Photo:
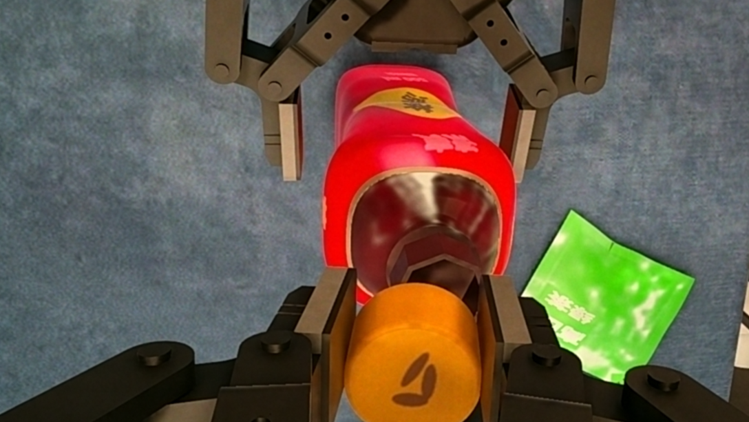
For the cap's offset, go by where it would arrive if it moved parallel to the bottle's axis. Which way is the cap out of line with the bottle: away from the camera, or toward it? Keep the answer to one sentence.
It is out of line away from the camera.
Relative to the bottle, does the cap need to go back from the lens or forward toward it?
Forward toward the lens, 2.0 mm.
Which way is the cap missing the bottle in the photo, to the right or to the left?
It's missing it to the left.
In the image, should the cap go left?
No
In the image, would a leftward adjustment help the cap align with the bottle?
No
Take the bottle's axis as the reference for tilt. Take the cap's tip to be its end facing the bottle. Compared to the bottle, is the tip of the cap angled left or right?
Right.
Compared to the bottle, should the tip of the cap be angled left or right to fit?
Left.
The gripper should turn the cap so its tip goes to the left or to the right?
So the tip goes to the left.
